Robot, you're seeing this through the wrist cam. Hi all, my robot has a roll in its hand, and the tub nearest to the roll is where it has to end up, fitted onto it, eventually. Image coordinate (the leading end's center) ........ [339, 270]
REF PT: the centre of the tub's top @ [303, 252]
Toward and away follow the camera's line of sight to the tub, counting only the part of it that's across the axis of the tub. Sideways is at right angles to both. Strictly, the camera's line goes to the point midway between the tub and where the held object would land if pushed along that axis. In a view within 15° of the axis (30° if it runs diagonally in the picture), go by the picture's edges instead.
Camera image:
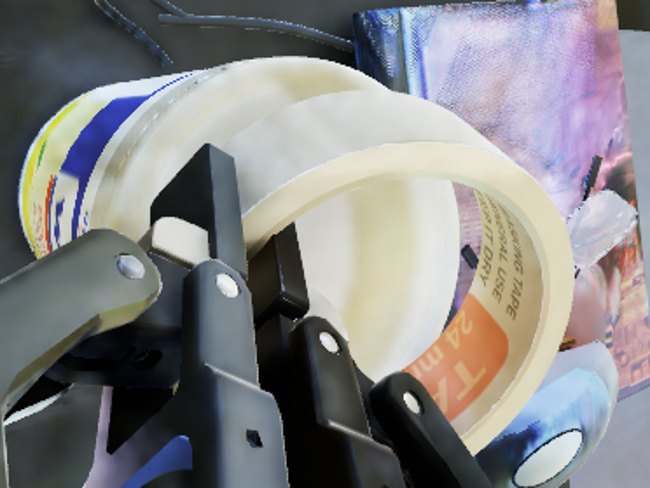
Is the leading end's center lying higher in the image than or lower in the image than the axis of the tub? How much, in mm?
Lower, 1.1 mm
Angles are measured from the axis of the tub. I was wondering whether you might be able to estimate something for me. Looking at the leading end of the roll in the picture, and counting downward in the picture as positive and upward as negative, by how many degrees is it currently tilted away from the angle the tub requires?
-23°
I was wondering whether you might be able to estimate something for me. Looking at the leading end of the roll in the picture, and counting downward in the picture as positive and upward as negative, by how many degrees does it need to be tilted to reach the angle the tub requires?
+23°
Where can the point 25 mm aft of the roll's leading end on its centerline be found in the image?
[376, 331]
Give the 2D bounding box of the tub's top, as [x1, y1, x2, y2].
[109, 61, 460, 453]
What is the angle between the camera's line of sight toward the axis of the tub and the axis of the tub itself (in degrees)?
27 deg
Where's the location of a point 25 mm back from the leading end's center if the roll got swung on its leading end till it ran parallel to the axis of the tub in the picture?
[391, 289]
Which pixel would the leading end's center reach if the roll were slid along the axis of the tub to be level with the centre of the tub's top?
[304, 257]
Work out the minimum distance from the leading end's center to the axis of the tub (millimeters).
1.3 mm
